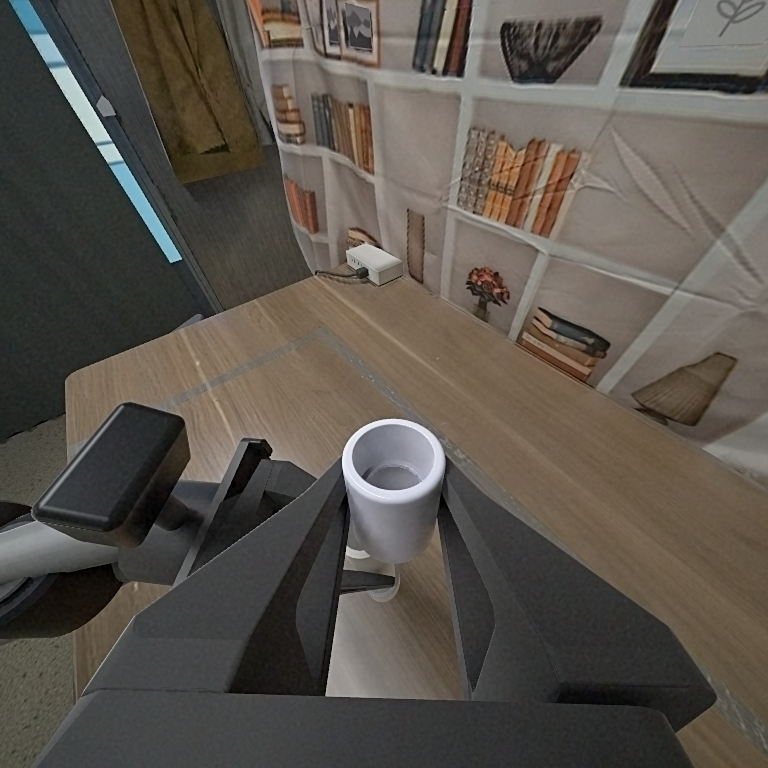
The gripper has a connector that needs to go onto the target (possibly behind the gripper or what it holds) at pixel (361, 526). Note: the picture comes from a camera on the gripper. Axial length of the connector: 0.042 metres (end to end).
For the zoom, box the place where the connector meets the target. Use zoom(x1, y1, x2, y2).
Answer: zoom(270, 420, 490, 640)
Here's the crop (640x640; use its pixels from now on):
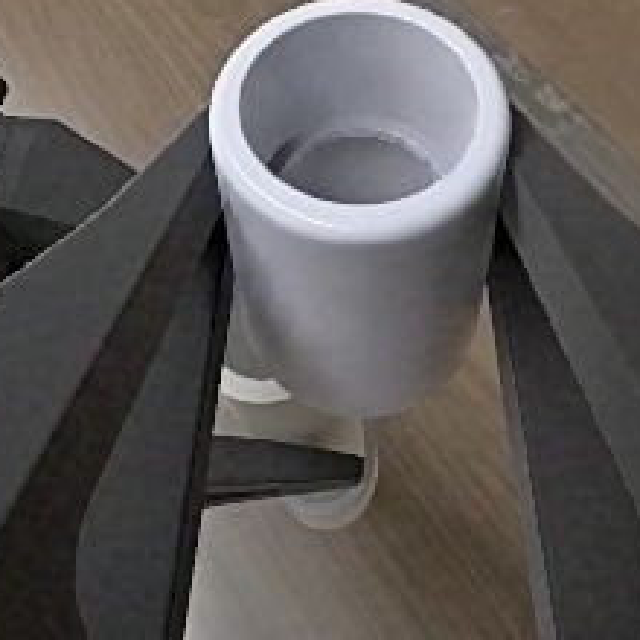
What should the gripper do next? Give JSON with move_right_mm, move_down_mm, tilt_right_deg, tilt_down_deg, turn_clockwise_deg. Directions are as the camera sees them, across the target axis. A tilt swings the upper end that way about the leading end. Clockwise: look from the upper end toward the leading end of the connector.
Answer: {"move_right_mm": -15.2, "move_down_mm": -2.0, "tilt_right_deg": -2, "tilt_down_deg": 12, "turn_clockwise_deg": 0}
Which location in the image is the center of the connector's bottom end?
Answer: [359, 290]
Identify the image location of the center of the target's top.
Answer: [266, 308]
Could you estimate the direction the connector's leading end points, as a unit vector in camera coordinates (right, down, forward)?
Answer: [0.02, 0.79, 0.61]
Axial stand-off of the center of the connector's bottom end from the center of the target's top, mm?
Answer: 16.6 mm
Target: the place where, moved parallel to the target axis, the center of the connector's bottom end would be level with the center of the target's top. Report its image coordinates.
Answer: [362, 321]
